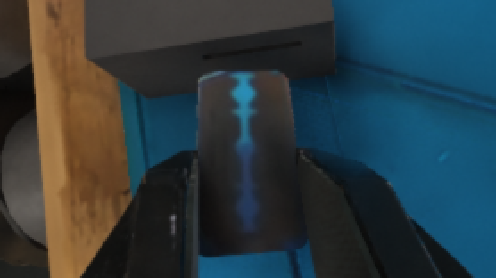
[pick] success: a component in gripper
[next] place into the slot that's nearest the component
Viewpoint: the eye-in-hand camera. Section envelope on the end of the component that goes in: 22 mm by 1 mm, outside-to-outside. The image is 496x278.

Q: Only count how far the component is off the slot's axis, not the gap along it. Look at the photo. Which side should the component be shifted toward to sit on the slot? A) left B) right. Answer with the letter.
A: B
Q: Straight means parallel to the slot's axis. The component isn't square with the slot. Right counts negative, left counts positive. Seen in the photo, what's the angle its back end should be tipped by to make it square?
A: -3°
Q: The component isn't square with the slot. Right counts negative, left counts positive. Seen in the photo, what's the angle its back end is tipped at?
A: 3°
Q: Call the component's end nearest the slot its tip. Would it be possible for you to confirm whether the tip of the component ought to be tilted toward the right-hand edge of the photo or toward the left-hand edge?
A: It ought to be tilted toward the left-hand edge.
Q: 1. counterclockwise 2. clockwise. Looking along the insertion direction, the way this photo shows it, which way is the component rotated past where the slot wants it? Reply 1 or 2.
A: 2
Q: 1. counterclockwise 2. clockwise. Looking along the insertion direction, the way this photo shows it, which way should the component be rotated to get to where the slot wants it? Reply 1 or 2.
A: 1
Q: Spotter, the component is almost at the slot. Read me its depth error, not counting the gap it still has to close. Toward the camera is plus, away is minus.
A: +5 mm
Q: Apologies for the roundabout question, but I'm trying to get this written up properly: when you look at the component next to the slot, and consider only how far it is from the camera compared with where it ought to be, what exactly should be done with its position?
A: Move it farther from the camera
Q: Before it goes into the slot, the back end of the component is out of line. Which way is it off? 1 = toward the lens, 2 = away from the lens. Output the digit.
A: 1
